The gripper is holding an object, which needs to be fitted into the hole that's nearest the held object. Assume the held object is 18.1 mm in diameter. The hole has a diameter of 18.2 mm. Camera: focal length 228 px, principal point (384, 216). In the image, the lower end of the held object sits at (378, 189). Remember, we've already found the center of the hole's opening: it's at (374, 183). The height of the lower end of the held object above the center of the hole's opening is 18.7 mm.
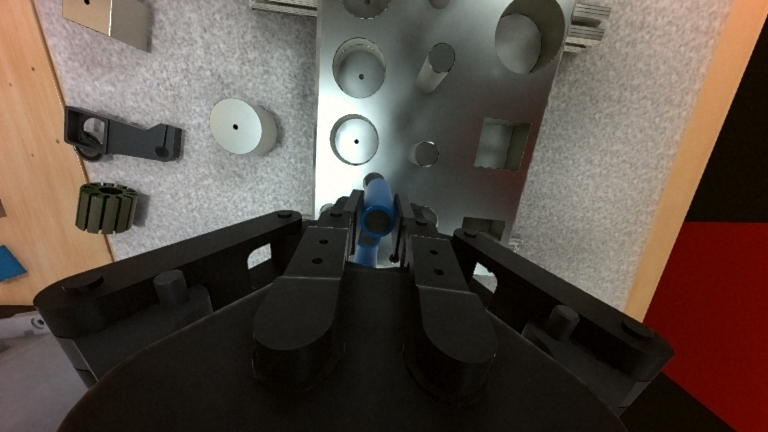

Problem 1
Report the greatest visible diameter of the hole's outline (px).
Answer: 22
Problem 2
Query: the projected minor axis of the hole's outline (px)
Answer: 22
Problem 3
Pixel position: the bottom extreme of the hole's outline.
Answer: (374, 194)
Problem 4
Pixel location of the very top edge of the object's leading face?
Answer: (378, 178)
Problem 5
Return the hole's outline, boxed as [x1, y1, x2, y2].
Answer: [363, 172, 385, 194]
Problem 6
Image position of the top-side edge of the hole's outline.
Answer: (374, 172)
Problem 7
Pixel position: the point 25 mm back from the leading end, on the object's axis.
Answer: (378, 199)
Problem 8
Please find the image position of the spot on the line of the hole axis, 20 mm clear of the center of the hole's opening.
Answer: (373, 187)
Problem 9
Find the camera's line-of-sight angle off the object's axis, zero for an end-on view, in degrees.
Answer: 15
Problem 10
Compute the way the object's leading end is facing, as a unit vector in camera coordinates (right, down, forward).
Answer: [-0.01, -0.36, 0.93]
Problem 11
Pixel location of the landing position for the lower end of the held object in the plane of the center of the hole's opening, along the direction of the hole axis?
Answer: (379, 186)
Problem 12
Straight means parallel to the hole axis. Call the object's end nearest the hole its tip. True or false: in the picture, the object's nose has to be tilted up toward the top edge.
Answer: False
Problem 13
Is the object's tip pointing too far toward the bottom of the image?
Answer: No
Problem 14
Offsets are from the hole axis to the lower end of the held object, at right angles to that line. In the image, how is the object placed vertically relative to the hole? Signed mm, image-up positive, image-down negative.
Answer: -2 mm
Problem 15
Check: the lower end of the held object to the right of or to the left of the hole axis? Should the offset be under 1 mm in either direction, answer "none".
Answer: right
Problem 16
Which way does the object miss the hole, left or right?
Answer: right
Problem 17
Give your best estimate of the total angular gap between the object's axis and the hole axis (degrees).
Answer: 6
